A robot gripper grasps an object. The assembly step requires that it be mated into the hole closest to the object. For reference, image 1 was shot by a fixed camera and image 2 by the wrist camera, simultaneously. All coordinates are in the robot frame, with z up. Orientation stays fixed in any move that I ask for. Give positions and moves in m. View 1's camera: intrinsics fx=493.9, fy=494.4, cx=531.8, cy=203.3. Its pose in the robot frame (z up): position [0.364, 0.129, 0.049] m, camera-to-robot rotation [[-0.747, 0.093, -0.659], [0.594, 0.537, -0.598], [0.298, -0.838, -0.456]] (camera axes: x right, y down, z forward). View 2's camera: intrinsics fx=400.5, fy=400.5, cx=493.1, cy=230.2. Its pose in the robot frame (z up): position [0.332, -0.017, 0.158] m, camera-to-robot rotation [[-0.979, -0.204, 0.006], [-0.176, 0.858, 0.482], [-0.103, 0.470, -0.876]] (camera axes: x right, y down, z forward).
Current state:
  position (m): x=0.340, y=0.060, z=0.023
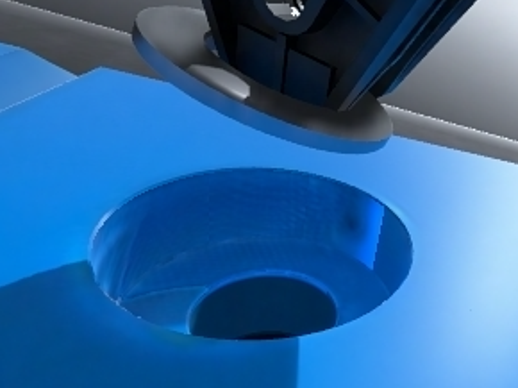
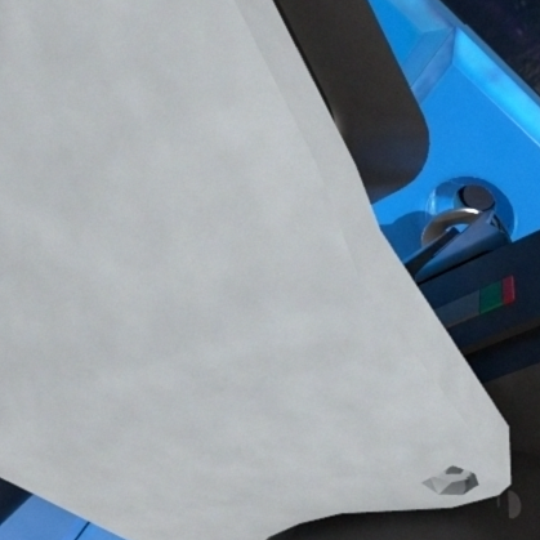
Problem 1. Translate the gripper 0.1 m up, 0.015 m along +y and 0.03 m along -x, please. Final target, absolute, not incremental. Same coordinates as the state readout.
x=0.310, y=0.075, z=0.123
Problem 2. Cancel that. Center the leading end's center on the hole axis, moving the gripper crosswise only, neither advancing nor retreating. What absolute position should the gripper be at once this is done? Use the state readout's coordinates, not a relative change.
x=0.340, y=0.062, z=0.023
